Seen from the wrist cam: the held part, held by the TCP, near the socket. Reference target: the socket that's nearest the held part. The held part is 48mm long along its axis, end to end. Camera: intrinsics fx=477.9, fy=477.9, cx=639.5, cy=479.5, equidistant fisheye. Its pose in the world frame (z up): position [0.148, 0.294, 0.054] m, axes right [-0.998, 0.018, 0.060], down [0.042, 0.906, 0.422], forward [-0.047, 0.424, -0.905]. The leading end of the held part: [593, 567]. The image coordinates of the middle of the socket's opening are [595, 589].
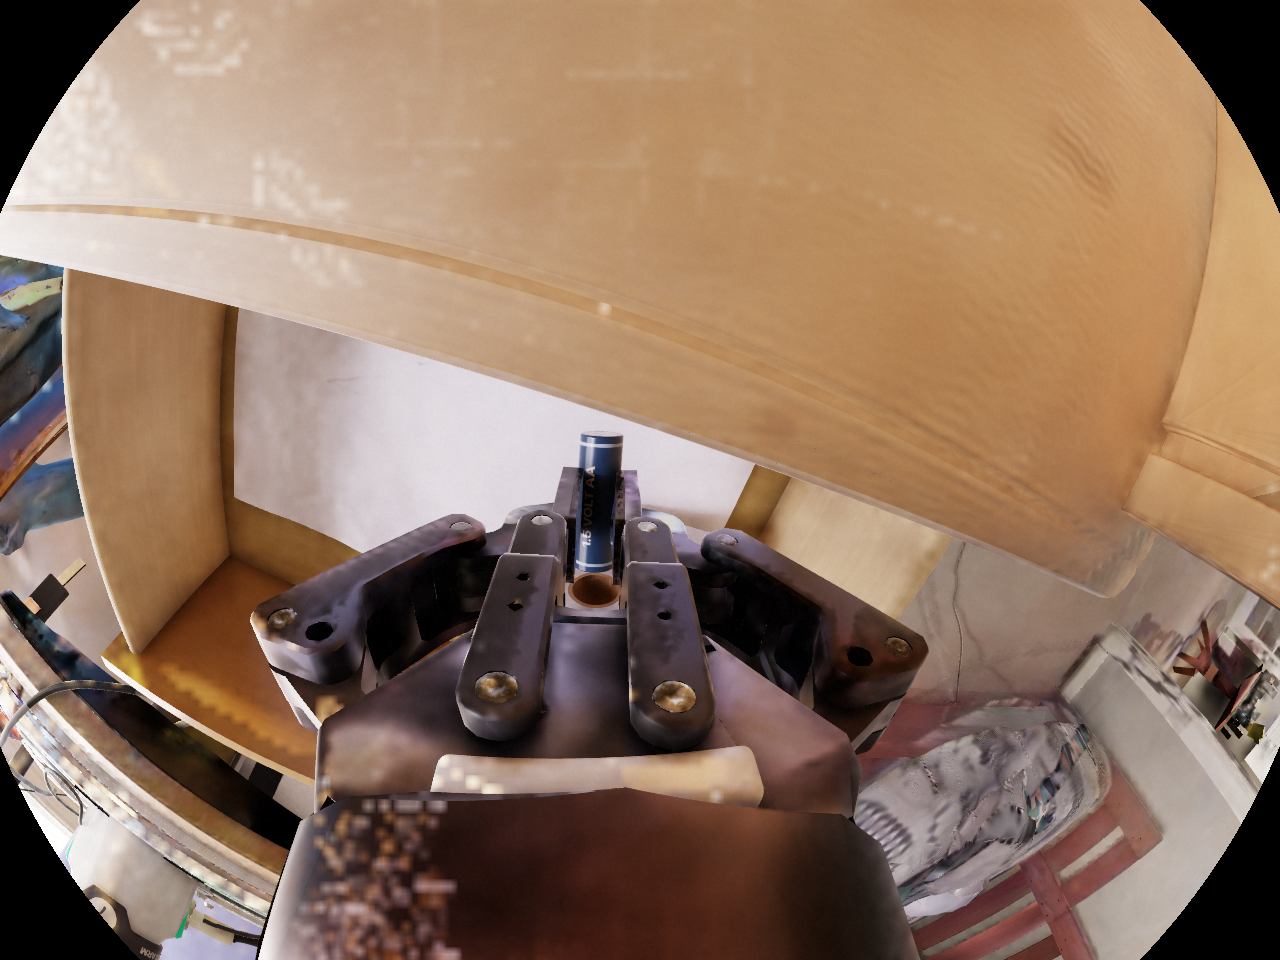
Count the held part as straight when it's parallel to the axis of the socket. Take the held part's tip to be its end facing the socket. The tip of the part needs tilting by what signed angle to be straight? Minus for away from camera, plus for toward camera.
-10°
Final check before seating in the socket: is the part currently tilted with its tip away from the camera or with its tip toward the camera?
It is tilted with its tip 10° toward the camera.
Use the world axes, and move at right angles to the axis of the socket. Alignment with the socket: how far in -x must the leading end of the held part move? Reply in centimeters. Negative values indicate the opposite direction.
0.09
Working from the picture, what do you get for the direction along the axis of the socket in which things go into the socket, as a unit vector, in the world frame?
[0.08, 1.00, 0.00]
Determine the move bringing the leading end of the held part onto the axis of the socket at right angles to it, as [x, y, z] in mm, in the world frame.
[-0.9, 0.1, 1.9]
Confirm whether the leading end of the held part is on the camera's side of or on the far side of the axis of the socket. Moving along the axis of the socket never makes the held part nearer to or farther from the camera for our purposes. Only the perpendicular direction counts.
Far side
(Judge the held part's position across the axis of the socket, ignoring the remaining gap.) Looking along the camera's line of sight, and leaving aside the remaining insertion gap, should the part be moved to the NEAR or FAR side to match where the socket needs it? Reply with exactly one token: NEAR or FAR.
NEAR
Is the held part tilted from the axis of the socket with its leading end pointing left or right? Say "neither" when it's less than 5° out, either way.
neither
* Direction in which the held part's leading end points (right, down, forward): [-0.08, 0.97, 0.25]
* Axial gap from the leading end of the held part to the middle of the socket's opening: 0.83 cm
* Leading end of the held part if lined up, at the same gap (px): [595, 570]
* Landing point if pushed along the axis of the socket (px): [593, 586]
